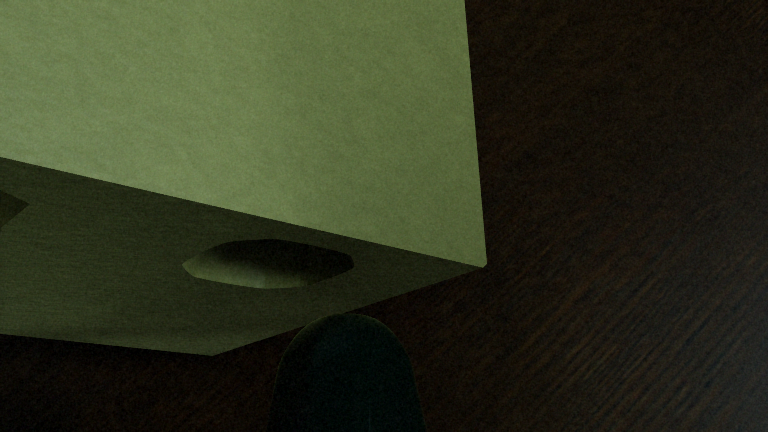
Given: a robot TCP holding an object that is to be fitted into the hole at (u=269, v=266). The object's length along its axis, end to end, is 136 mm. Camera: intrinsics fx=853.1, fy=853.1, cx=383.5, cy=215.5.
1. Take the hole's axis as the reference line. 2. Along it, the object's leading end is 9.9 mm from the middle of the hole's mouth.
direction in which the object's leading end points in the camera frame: [-0.03, -0.94, 0.33]
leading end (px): (344, 316)
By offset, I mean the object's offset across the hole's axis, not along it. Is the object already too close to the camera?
Yes
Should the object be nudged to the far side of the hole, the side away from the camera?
Yes
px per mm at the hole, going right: 7.6
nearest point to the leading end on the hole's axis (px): (269, 339)
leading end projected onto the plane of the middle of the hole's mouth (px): (342, 236)
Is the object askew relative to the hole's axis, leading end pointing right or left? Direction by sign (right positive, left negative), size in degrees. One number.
0.4
